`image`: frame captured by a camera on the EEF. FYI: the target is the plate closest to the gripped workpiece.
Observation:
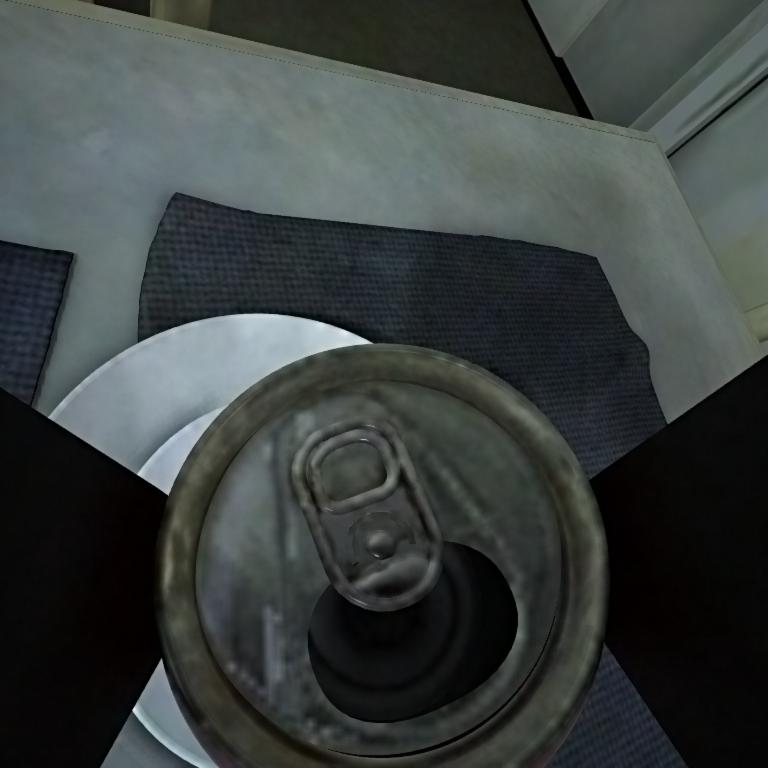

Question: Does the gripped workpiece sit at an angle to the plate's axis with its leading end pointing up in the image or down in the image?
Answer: Down
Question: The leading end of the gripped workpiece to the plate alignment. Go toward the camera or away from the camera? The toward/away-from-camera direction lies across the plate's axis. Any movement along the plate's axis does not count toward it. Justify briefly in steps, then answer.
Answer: Leading end at (380, 603), plate at (294, 543)
Gap along the axis ≈ 34.8 mm
Pushed straight in, it lands at (340, 604)
Its miss has a component of 37.4 px away from the camera
Scale that way ≈ 2.5 px/mm
Offset = 37.4 / 2.5 = 15.0 mm
Answer: Toward
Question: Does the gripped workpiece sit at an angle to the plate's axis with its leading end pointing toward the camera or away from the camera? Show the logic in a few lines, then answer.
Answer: Leading end at (380, 603)
50 mm back along its center line: (380, 589)
If it were straight, that would be at (467, 598)
The difference has a component of 73.1 px toward the camera
At about 3.52 px/mm, that's 73.1 / 3.52 = 20.8 mm
Its back end leans asin(20.8 / 50) = 25° that way, so its leading end points away from the camera
Answer: Away
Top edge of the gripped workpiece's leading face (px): (366, 523)
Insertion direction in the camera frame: [-0.44, 0.36, 0.82]
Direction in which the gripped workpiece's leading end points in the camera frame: [-0.01, 0.44, 0.90]
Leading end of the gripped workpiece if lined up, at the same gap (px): (326, 531)
